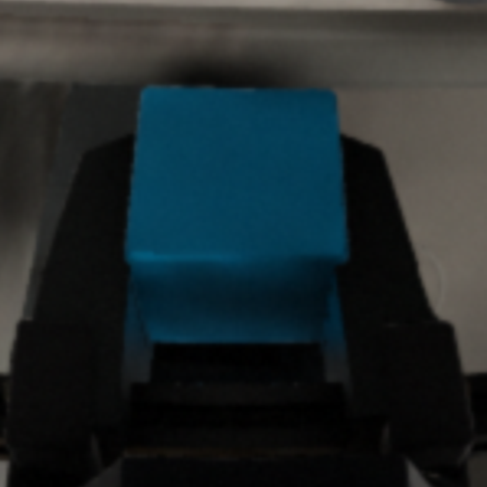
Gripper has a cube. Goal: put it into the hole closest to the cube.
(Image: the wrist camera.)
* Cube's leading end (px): (232, 263)
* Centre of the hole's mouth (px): (190, 278)
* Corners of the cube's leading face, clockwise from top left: (148, 183), (319, 189), (327, 348), (135, 342)
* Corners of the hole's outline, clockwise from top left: (104, 193), (287, 205), (291, 369), (80, 356)
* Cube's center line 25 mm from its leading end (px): (240, 186)
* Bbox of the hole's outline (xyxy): [80, 193, 291, 369]
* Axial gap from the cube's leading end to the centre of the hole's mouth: 6.4 mm
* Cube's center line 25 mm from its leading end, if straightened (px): (242, 172)
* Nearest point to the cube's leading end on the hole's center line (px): (191, 258)
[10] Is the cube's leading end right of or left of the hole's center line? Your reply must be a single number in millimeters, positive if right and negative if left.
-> 6.9
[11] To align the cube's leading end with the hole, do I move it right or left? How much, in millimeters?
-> Left, 6.9 mm
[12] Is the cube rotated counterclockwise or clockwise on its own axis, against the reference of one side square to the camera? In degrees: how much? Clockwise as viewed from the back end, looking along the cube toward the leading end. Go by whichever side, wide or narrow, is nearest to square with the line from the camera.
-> Counterclockwise, 4°
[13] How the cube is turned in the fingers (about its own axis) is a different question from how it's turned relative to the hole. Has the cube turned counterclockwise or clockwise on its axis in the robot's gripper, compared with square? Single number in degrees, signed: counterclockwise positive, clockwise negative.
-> -2
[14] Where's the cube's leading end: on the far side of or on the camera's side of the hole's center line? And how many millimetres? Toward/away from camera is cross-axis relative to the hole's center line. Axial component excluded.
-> Camera's side, 0.4 mm
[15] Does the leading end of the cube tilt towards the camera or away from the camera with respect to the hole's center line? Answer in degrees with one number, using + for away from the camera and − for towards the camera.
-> 6
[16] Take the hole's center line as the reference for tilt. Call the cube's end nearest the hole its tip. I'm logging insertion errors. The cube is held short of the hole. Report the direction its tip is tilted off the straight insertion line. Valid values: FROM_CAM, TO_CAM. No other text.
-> FROM_CAM
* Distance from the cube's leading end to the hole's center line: 6.9 mm
